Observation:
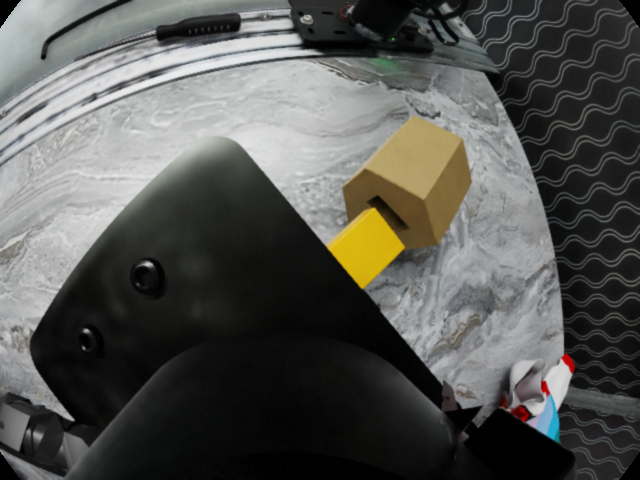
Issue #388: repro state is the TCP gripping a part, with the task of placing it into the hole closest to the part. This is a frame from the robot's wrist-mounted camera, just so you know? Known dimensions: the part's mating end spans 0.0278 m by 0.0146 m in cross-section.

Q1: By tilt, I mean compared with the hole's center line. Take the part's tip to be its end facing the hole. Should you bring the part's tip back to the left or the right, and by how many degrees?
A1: The left, 9°
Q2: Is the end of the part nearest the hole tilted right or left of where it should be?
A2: right
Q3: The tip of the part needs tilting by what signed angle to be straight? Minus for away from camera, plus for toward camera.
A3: -7°
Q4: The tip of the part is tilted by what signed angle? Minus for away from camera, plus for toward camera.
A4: +7°
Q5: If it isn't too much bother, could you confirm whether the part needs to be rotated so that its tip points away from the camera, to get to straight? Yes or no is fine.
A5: Yes
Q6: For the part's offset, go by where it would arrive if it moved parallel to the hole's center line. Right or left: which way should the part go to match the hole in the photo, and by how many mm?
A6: Left, 3.3 mm
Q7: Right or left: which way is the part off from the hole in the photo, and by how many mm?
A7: Right, 3.3 mm
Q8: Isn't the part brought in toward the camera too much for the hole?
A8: Yes
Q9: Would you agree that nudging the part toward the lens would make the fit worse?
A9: Yes
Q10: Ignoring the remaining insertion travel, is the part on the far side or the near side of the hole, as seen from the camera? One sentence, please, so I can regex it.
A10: It is on the near side.
